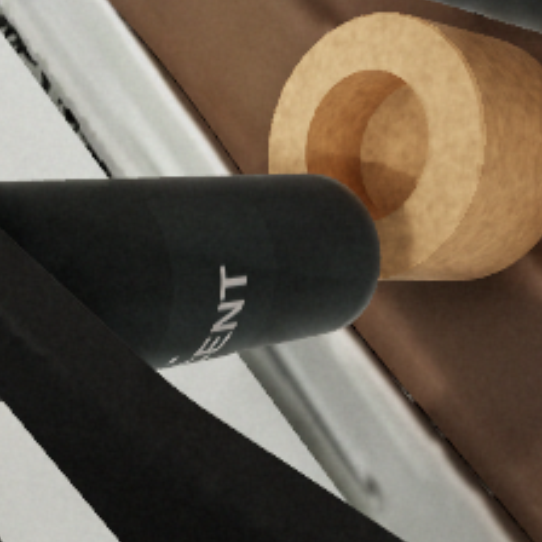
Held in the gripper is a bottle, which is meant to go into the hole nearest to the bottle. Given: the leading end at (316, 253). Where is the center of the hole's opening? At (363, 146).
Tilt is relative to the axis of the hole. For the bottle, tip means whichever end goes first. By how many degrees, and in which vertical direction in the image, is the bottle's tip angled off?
5° up
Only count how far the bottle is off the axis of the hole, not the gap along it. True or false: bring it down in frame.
False
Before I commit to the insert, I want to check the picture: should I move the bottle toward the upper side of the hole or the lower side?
Move it toward the upper side in the picture.
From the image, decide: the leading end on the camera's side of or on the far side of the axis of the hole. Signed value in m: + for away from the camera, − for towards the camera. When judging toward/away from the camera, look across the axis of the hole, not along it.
-0.0077
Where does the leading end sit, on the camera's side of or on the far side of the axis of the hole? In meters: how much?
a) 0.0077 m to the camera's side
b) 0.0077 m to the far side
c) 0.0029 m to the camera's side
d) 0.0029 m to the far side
a
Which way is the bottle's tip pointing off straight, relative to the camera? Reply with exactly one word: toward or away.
away
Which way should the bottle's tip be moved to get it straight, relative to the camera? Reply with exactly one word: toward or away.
toward
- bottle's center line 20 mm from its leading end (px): (227, 263)
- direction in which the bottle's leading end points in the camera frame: [0.73, -0.05, 0.68]
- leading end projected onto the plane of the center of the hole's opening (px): (391, 255)
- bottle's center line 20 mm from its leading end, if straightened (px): (216, 249)
